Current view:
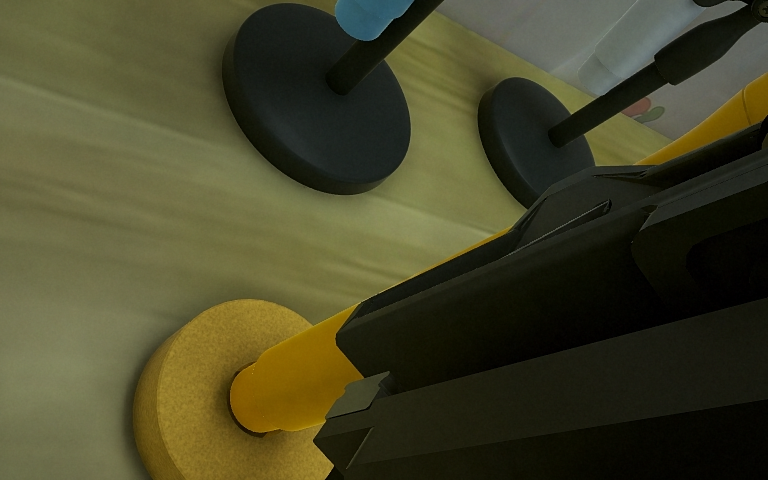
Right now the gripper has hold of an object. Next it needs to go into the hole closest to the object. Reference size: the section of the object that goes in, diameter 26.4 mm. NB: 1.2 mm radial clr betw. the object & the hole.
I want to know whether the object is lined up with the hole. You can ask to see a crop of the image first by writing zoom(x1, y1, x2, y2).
zoom(150, 250, 380, 480)
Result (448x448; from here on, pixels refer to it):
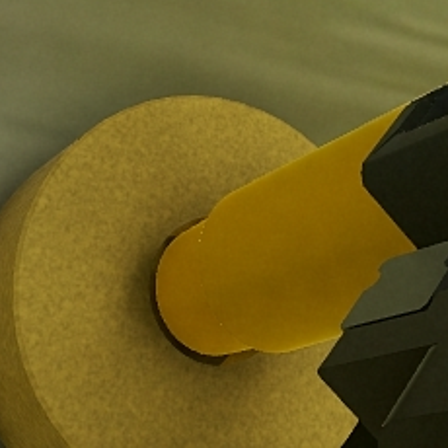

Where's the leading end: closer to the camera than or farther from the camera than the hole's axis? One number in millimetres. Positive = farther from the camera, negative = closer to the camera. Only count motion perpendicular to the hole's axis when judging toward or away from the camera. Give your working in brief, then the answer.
Leading end at [209, 290], hole at [218, 289]
Gap along the axis ≈ 4.8 mm
Pushed straight in, it lands at [198, 295]
Its miss has a component of 21.4 px closer to the camera
Scale that way ≈ 4.7 px/mm
Offset = 21.4 / 4.7 = 4.6 mm
Answer: -4.6

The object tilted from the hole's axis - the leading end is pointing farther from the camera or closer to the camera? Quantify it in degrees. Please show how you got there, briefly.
If it were straight, the object would be seen about 29° from end-on
It's seen about 36° from end-on
Its tail end leans 36 - 29 = 7° farther from the camera, so its leading end points closer to the camera
Answer: 7° closer

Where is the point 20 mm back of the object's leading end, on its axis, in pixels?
[272, 266]

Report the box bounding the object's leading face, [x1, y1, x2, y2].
[153, 227, 262, 356]

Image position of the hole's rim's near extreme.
[154, 317]

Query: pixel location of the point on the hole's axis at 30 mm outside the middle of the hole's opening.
[295, 254]

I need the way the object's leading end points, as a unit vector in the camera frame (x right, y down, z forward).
[-0.69, 0.38, 0.62]

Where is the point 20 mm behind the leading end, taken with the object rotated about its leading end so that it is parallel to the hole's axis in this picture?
[260, 268]

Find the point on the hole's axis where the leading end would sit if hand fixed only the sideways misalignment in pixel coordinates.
[230, 284]
